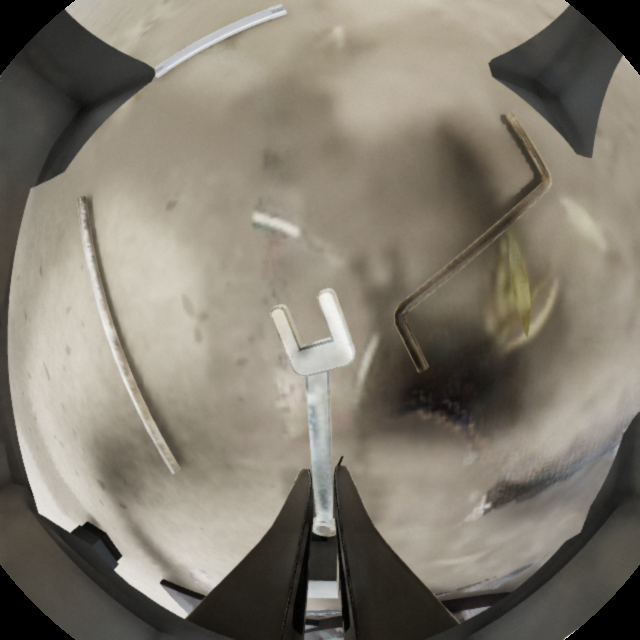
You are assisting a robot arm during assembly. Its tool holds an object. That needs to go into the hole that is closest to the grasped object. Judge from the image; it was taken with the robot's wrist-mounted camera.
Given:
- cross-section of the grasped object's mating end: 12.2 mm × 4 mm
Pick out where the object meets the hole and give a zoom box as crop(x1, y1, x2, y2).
crop(270, 460, 370, 560)
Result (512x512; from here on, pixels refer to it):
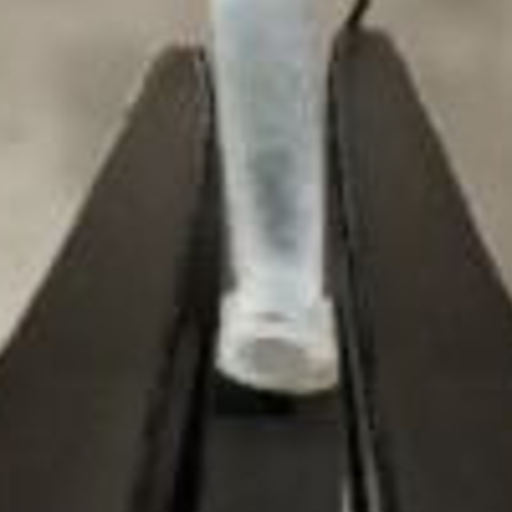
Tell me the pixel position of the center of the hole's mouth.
[220, 393]
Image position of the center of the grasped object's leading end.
[282, 373]
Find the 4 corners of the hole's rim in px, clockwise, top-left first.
[151, 367], [295, 371], [292, 417], [145, 413]
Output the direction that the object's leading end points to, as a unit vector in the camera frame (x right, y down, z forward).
[0.04, 0.96, 0.26]
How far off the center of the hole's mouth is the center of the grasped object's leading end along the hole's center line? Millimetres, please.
3.7 mm
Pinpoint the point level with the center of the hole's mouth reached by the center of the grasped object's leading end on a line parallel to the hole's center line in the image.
[284, 390]
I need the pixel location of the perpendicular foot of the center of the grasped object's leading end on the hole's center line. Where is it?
[217, 376]
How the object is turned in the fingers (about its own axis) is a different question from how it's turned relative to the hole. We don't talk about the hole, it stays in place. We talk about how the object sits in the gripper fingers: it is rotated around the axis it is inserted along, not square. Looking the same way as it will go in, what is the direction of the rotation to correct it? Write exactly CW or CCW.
CCW
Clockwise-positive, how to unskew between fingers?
-9°
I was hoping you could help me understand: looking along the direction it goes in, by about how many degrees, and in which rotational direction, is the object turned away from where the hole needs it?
7° clockwise
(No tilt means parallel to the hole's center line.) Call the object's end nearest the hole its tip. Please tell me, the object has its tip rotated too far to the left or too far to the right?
Too far to the left.
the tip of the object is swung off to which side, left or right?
left
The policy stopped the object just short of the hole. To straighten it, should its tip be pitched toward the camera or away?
Its tip should be pitched away from the camera.
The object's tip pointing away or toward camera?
toward
